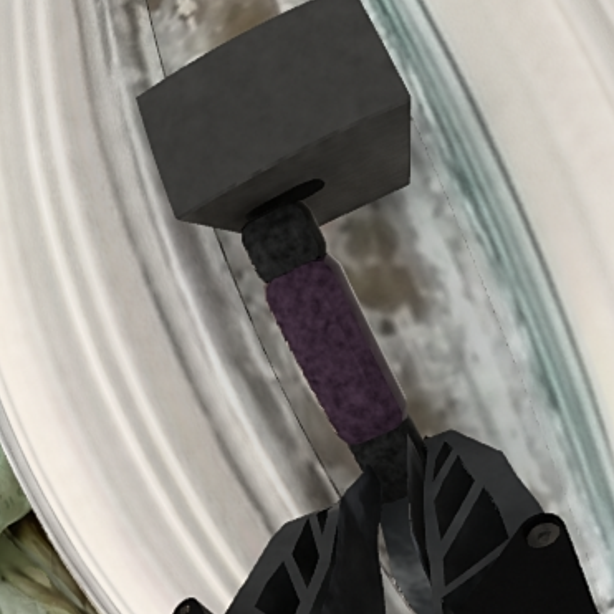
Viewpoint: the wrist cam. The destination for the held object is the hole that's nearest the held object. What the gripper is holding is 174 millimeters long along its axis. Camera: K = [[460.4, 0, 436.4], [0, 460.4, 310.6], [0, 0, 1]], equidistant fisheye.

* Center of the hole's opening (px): [285, 200]
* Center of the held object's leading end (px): [269, 210]
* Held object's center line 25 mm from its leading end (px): [313, 304]
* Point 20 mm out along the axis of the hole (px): [319, 274]
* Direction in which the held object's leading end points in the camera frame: [-0.40, -0.89, -0.22]
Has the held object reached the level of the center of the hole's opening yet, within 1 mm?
Yes
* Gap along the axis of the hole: 0.001 m
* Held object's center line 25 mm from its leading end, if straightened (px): [312, 305]
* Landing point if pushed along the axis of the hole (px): [268, 207]
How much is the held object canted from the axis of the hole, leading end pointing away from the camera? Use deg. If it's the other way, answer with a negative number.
-7
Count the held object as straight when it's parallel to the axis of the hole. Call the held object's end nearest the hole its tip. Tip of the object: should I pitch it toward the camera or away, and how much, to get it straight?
Away, 7°
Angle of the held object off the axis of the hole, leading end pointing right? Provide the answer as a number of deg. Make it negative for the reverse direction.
0
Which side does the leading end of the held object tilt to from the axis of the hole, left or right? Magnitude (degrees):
0 deg
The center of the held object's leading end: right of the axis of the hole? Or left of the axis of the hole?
Left
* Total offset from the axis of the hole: 0.005 m
